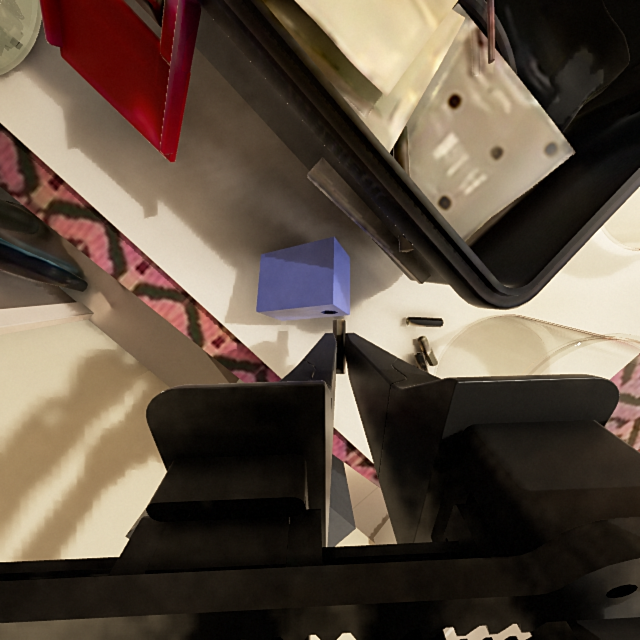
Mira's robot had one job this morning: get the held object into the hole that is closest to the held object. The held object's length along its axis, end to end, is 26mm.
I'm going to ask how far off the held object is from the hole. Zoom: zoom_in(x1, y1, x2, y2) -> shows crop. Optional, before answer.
zoom_in(290, 280, 390, 380)
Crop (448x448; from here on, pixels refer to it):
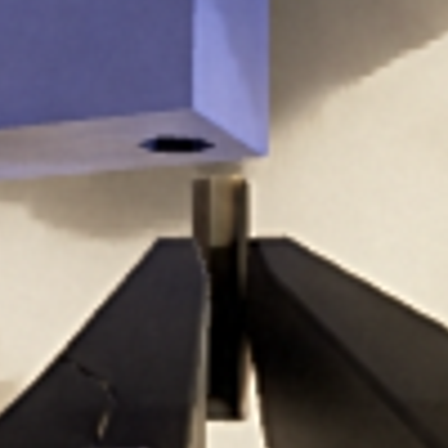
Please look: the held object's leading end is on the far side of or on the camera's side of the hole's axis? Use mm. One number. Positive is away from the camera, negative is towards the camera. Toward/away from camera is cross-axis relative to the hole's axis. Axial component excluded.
4.1
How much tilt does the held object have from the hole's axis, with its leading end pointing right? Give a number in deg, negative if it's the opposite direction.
-0.5
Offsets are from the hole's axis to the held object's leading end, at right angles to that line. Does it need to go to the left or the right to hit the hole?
left
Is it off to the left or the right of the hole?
right
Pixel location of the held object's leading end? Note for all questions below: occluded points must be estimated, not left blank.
(220, 178)
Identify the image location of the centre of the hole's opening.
(176, 145)
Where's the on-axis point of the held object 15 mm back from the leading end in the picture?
(220, 315)
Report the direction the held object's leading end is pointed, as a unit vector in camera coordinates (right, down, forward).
[0.02, -0.98, 0.18]
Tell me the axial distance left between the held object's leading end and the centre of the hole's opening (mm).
2.6
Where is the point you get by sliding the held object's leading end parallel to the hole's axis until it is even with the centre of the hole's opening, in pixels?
(221, 154)
